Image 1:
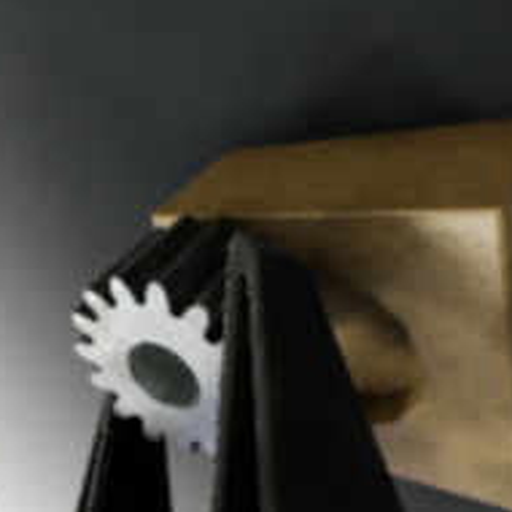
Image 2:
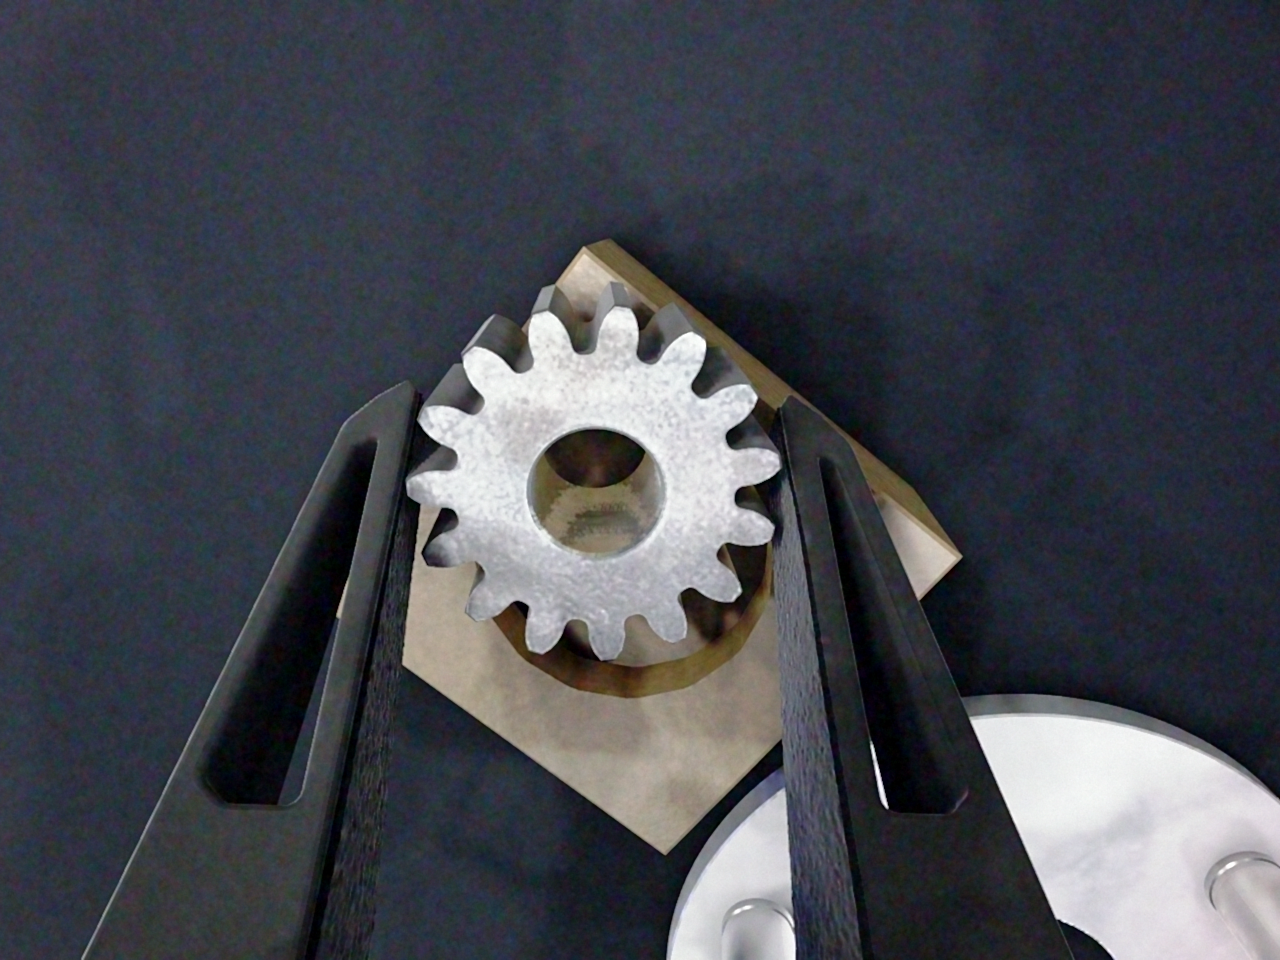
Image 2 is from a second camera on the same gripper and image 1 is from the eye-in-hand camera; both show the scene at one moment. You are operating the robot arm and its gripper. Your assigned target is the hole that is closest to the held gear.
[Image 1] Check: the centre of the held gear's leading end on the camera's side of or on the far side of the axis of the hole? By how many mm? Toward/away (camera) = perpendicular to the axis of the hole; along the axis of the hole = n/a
0.1 mm to the camera's side
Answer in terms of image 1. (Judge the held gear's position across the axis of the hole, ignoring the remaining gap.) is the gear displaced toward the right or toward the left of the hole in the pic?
toward the left
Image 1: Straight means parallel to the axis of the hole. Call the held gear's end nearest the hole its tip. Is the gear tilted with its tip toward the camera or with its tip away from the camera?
It's tilted 7° with its tip away from the camera.
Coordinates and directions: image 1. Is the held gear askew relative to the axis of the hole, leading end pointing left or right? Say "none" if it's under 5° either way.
none
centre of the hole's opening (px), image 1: [312, 348]
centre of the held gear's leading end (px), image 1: [223, 300]
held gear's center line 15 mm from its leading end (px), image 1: [189, 343]
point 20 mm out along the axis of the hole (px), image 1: [269, 417]
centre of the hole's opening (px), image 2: [622, 564]
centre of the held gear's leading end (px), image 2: [594, 436]
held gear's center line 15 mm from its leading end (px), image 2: [595, 467]
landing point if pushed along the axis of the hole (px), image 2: [598, 429]
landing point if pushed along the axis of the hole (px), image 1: [234, 288]
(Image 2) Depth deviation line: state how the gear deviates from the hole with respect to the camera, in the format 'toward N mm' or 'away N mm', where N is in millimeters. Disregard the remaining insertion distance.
toward 18.4 mm
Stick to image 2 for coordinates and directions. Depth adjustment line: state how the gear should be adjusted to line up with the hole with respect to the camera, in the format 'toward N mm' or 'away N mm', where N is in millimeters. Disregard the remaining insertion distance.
away 18.4 mm
